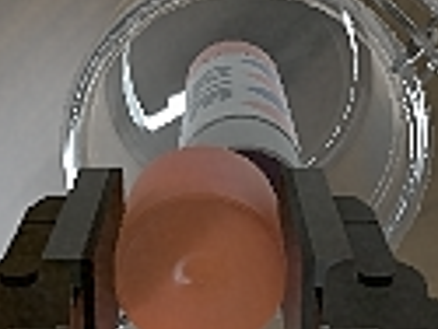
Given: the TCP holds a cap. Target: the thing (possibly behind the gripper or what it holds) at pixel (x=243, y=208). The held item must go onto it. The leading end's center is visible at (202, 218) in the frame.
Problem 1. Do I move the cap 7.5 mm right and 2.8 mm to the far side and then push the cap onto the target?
Yes. It's already straight, so go ahead.
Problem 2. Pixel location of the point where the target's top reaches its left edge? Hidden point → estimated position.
(176, 209)
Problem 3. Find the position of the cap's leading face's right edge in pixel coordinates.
(279, 216)
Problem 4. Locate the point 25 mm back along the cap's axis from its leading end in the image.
(200, 279)
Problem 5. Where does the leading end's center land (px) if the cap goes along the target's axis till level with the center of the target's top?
(202, 195)
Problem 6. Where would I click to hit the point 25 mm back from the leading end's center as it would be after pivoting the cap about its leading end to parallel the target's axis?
(200, 279)
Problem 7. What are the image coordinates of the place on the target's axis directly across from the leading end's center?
(244, 231)
